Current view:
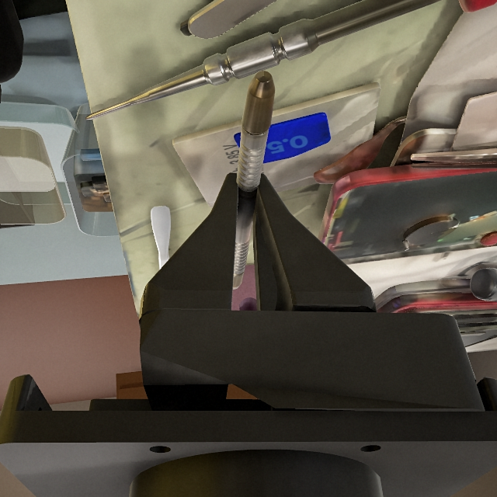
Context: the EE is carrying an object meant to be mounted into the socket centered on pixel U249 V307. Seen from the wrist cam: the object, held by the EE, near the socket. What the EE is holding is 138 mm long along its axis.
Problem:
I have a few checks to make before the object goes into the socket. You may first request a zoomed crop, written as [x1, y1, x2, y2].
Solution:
[180, 240, 290, 350]
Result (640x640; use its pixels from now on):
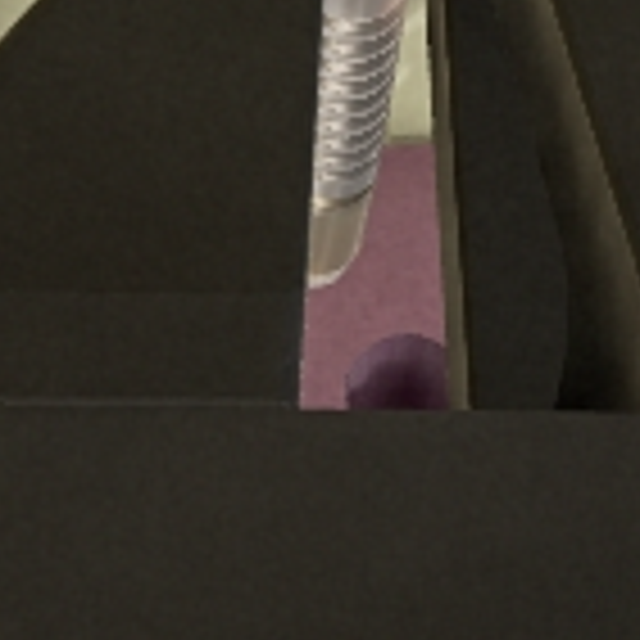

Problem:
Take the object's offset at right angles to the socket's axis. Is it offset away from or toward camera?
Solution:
Toward

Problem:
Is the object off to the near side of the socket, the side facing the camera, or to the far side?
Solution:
near

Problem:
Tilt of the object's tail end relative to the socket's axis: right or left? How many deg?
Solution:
Right, 1 deg

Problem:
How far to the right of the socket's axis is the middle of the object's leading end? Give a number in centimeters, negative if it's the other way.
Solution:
-1.03

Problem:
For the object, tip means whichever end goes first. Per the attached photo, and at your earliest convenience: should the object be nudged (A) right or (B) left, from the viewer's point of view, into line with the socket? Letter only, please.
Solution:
A

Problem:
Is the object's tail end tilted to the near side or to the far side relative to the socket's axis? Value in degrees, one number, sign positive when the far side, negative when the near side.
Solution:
0
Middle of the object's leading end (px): [313, 256]
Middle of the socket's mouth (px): [405, 389]
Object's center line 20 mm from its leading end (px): [327, 162]
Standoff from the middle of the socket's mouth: 4.25 cm
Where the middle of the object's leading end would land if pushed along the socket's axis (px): [294, 420]
